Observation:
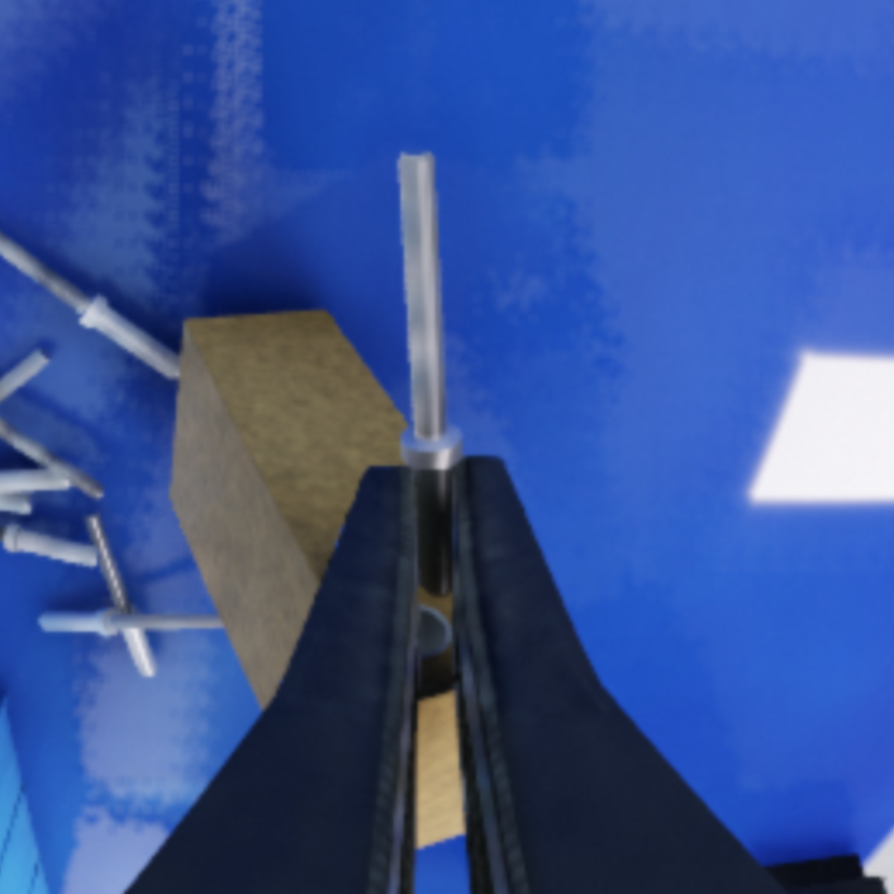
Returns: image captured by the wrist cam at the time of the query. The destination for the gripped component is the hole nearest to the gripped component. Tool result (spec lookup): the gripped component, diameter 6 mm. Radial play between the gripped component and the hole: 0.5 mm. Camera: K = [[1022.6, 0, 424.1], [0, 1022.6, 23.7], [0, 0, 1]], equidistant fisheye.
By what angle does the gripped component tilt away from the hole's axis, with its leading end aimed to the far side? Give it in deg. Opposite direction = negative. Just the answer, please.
-5.4
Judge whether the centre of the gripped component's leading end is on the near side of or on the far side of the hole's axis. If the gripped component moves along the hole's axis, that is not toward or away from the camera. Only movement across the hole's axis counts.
Near side
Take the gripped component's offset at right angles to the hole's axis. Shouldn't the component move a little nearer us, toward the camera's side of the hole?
No
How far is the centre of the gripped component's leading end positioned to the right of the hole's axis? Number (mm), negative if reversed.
1.3
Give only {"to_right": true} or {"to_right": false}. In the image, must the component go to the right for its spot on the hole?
{"to_right": false}
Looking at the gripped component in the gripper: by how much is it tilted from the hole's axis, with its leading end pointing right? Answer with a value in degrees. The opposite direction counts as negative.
14.4
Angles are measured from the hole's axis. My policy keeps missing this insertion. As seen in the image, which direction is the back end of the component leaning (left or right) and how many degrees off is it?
Left, 14.4 degrees
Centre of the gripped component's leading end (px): (439, 589)
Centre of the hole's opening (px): (415, 629)
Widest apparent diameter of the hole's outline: 62 px
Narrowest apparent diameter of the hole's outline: 43 px
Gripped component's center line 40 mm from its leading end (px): (420, 237)
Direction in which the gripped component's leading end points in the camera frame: [0.05, 0.99, 0.12]
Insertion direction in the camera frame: [-0.18, 0.95, 0.25]
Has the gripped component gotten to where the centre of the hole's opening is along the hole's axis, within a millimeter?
No
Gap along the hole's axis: 10.1 mm
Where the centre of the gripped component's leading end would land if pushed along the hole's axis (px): (422, 648)
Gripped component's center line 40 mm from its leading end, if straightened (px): (527, 268)
